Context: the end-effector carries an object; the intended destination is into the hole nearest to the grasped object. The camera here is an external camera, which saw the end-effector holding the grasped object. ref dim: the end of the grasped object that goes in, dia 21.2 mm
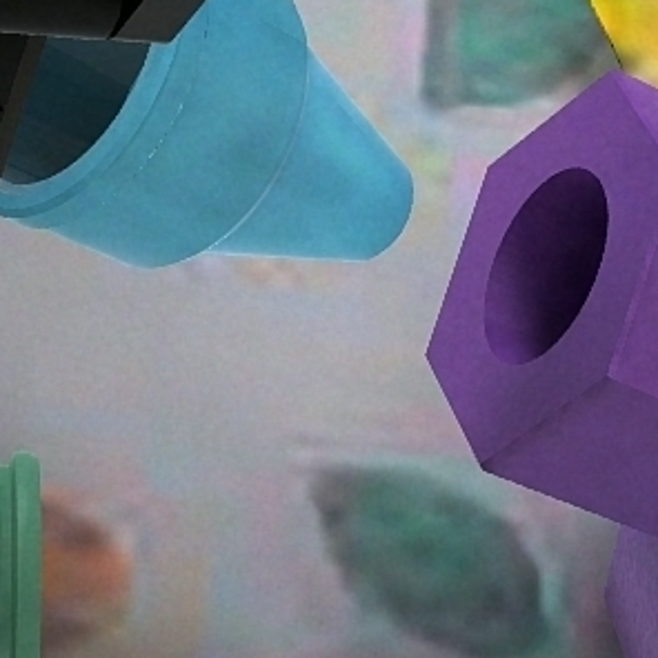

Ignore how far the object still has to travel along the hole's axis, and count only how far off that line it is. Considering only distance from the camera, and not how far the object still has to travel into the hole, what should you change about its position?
Move it farther from the camera
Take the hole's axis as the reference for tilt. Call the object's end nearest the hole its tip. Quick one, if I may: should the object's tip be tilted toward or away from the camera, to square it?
Toward
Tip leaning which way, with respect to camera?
Away from the camera.
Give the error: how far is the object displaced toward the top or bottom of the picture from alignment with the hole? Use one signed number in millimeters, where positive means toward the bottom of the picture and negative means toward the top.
+2 mm
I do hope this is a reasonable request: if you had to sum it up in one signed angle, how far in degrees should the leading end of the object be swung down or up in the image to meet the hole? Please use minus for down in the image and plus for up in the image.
+3°
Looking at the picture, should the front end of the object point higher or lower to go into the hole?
higher
